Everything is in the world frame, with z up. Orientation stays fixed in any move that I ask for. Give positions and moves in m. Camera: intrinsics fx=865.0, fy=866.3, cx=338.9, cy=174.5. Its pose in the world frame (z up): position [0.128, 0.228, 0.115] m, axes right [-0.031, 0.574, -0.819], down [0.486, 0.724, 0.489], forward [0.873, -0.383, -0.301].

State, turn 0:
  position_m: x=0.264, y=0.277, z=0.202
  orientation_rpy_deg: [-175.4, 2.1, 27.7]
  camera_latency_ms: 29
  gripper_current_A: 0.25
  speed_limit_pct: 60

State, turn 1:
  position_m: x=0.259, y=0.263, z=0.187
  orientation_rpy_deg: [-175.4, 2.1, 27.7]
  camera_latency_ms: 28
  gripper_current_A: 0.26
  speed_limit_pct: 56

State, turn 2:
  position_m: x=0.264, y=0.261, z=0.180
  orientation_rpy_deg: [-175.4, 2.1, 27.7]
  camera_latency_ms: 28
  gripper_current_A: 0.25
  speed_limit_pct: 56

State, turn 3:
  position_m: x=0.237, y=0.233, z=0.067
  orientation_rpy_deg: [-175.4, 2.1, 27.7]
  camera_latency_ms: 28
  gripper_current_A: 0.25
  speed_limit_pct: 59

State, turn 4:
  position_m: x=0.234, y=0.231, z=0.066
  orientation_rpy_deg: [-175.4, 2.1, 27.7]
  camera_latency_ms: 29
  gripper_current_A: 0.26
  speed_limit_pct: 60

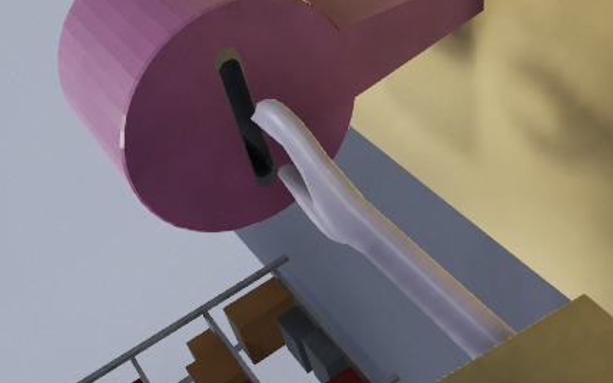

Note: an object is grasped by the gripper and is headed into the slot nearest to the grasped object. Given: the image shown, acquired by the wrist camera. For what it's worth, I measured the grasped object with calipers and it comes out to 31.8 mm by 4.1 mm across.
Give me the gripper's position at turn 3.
x=0.237, y=0.233, z=0.067
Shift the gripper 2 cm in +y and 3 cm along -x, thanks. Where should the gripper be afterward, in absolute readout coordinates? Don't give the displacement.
x=0.204, y=0.251, z=0.066
